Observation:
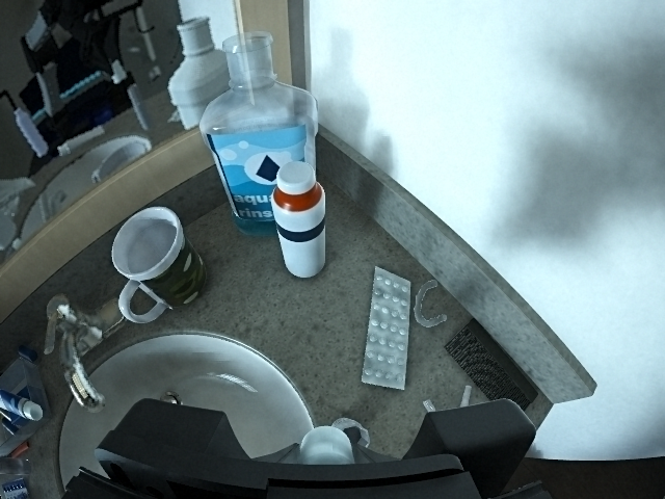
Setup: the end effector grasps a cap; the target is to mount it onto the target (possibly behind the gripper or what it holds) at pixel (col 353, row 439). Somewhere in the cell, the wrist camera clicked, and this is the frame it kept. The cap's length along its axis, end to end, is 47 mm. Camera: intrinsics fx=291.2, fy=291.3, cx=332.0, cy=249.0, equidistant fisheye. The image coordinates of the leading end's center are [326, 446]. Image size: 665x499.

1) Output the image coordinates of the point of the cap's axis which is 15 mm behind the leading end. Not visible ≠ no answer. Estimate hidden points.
[326, 455]
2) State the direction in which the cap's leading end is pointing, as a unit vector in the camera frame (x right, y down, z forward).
[-0.02, 0.29, 0.96]
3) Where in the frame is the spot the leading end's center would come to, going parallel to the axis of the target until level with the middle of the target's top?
[326, 441]
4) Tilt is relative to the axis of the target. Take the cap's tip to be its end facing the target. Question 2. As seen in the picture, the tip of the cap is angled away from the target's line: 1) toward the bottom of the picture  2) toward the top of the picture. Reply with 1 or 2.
2
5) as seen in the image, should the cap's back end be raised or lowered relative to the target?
it should be raised.
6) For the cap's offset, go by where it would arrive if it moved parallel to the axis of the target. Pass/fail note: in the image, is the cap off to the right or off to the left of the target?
Off to the left
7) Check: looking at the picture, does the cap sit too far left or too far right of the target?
Too far left
